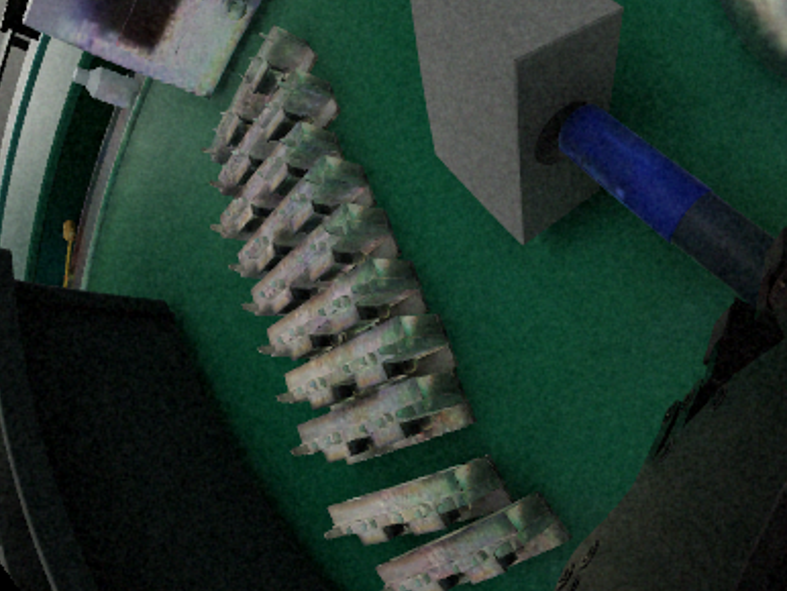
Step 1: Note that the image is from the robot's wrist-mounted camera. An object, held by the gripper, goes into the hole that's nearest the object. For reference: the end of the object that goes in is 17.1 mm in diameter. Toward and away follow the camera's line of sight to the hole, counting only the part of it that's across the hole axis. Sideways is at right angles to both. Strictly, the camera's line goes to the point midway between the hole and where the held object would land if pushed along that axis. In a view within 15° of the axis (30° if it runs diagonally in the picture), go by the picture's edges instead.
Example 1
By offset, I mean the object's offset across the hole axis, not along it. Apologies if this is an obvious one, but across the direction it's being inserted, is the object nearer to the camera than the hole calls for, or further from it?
nearer
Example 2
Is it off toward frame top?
Yes
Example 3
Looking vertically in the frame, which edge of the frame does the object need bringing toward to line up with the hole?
The bottom edge
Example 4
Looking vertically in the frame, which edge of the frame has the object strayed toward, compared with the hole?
The top edge
